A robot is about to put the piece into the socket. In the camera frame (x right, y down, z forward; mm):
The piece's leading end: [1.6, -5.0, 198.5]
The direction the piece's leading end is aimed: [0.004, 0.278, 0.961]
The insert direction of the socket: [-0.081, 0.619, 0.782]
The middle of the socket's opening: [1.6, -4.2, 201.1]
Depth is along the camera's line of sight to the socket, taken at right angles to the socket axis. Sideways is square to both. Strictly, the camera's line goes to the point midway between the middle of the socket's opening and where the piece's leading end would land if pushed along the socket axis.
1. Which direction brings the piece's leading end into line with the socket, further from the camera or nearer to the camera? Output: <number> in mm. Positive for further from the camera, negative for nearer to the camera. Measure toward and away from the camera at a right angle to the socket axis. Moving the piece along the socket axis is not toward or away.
1

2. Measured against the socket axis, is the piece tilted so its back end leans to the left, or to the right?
left

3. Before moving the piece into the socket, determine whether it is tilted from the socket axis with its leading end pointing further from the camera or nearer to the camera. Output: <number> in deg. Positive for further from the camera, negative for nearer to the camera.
23
